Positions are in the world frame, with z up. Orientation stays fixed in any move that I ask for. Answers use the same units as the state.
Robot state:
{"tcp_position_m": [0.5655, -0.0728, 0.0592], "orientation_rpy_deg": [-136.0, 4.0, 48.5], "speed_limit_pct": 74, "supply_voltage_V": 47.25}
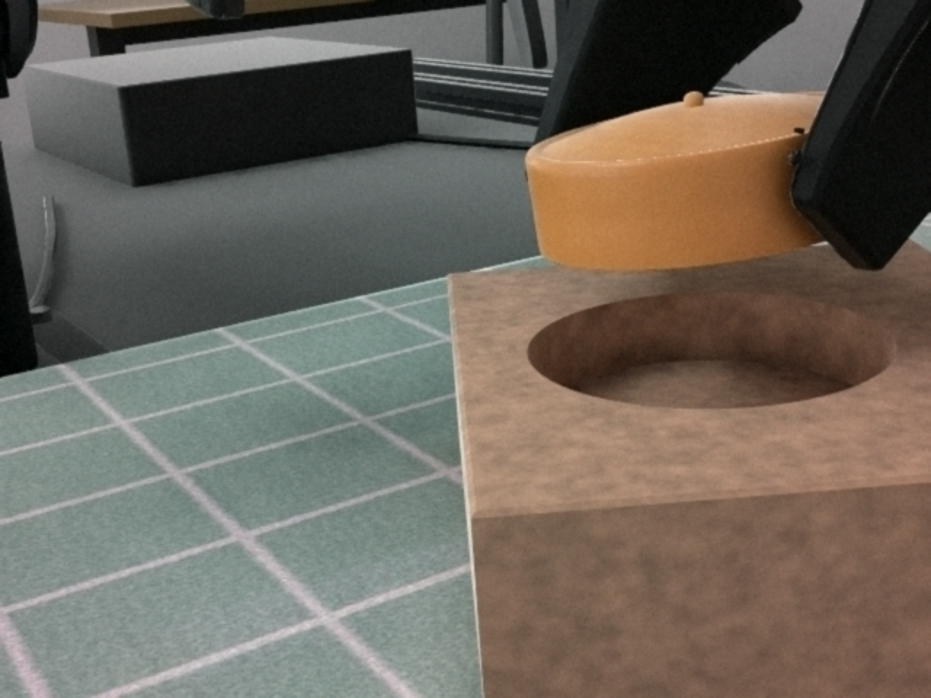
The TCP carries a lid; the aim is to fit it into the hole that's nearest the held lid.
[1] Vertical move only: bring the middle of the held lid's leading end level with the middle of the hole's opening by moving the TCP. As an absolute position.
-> [0.5655, -0.0728, 0.0411]
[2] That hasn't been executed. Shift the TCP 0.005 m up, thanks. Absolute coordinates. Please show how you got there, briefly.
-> Now at [0.5655, -0.0728, 0.0592]
Move by [0.0000, 0.0000, 0.0050]
x: 0.5655 + 0.0000 = 0.5655
y: -0.0728 + 0.0000 = -0.0728
z: 0.0592 + 0.0050 = 0.0642
Answer: [0.5655, -0.0728, 0.0642]
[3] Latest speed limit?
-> 74%
